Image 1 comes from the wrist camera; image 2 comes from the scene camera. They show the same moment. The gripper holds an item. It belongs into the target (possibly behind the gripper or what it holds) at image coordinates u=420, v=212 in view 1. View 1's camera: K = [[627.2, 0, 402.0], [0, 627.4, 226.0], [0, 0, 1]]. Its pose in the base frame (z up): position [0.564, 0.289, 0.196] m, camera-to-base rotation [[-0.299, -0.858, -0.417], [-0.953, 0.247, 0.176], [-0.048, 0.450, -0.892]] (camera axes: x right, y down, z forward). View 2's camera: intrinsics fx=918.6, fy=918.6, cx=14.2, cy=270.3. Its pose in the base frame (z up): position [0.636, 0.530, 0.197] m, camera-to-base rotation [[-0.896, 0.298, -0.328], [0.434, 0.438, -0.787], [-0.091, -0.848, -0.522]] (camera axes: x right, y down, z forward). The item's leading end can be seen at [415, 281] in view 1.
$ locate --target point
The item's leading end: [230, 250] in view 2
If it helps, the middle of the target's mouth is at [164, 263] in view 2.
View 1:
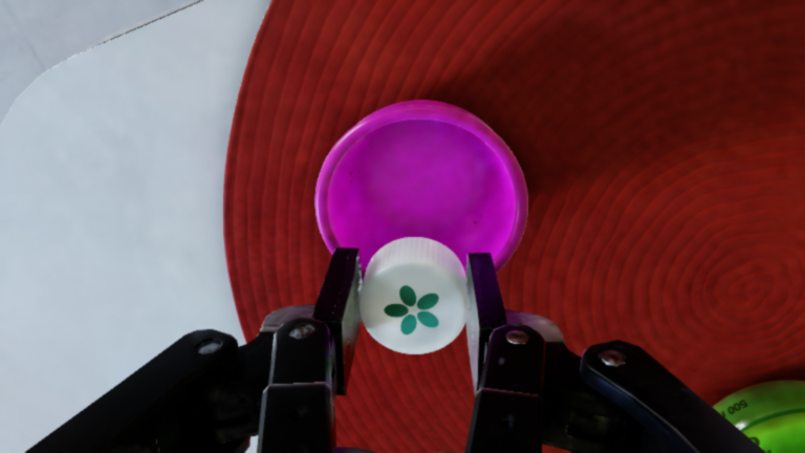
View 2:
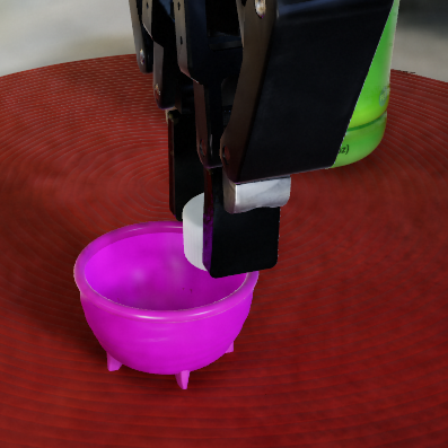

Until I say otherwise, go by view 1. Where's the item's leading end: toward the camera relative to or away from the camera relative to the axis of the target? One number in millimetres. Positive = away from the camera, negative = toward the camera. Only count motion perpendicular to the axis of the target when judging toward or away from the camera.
21.6

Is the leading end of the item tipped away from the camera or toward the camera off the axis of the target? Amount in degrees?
Away, 3 degrees

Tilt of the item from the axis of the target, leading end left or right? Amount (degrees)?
0 degrees

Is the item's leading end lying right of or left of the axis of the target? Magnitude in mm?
Left, 0.4 mm

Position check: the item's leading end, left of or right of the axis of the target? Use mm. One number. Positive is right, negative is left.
-0.4
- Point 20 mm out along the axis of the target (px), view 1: [418, 247]
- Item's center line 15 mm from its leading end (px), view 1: [413, 308]
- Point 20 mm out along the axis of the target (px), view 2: [164, 209]
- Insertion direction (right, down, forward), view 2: [0.09, 0.85, 0.52]
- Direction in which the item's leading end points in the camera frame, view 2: [0.15, 0.84, 0.52]
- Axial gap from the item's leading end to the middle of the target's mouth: 1.6 mm
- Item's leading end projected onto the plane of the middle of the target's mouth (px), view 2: [230, 255]
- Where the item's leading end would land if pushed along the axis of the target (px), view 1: [415, 279]
